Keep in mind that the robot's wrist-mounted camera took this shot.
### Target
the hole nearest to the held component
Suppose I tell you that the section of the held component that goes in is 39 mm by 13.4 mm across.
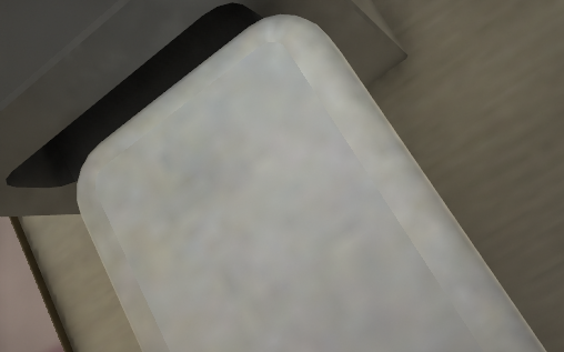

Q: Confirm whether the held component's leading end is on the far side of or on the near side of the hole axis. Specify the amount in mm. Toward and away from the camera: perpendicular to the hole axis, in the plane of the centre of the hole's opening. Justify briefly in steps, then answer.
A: Leading end at [189, 93], hole at [137, 105]
Gap along the axis ≈ 2.8 mm
Pushed straight in, it lands at [179, 75]
Its miss has a component of 6.8 px to the near side
Scale that way ≈ 3.13 px/mm
Offset = 6.8 / 3.13 = 2.2 mm
So: near side, 2.2 mm

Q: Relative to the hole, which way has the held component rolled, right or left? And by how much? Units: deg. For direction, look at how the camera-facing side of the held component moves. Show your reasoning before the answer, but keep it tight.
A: Across its leading end, its midline runs from [96, 163] to [289, 17]
Matched to the hole, that would run from [103, 165] to [284, 12]
So it's rolled about 5° right
So: right, 5°

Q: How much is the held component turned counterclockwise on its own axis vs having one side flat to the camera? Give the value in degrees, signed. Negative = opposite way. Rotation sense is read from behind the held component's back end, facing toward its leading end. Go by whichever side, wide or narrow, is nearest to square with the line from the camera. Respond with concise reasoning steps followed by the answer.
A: Across its leading end, its midline runs from [96, 163] to [289, 17]
Square to the camera, that would run from [78, 154] to [297, 33]
So it's rolled about 16° counterclockwise
So: 16

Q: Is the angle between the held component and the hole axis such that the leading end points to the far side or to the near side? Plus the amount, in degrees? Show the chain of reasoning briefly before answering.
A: If it were straight, the held component would be seen about 67° from end-on
It's seen about 60° from end-on
Its back end leans 67 - 60 = 7° to the near side, so its leading end points to the far side
So: far side, 7°

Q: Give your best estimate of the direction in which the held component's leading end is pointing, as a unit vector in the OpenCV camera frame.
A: [-0.48, -0.81, 0.33]

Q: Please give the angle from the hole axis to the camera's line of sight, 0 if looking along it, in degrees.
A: 66°

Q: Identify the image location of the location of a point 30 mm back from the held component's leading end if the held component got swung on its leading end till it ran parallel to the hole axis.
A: [302, 293]

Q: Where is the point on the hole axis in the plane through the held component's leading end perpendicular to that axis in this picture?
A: [146, 123]
